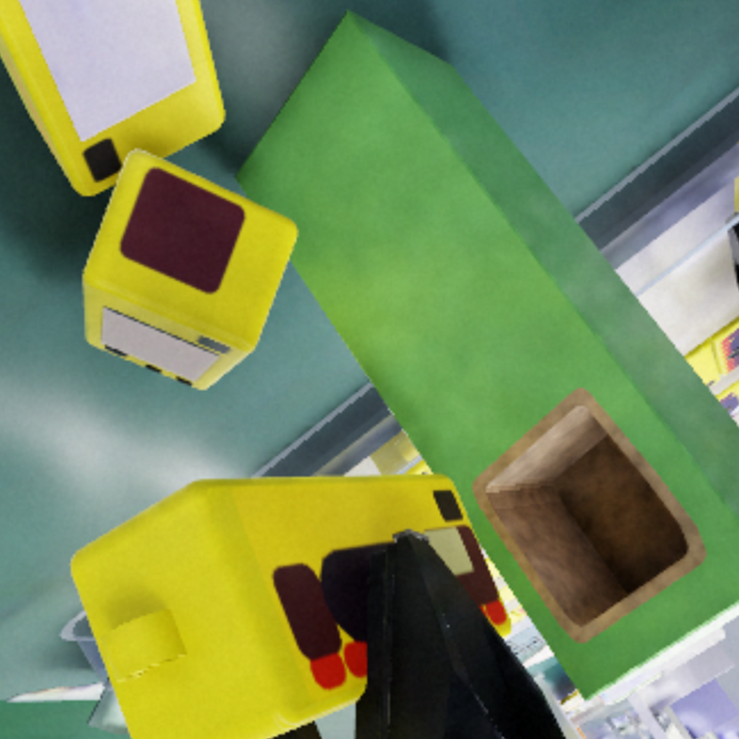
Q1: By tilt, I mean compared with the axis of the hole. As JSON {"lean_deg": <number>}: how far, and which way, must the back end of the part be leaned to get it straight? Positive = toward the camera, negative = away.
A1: {"lean_deg": -7.9}
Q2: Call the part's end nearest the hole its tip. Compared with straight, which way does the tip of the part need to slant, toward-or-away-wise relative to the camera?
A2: Toward the camera
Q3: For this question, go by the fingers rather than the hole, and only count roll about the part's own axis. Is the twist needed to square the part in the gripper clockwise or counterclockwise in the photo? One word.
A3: clockwise
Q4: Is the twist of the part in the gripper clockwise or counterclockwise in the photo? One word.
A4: counterclockwise
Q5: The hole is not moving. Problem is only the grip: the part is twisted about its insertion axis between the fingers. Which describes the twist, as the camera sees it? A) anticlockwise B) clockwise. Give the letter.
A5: A
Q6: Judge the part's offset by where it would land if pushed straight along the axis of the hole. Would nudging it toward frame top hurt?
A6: No
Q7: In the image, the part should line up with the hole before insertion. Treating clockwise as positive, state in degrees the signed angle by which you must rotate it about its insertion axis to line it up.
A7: -13.2°
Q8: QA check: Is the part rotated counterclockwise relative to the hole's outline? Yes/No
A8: No
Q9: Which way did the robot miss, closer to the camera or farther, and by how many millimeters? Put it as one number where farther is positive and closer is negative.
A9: +16.0 mm
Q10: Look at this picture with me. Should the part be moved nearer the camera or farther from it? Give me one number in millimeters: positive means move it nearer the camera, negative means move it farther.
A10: +16.0 mm
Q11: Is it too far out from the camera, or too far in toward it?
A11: Too far out from the camera, 16.0 mm.
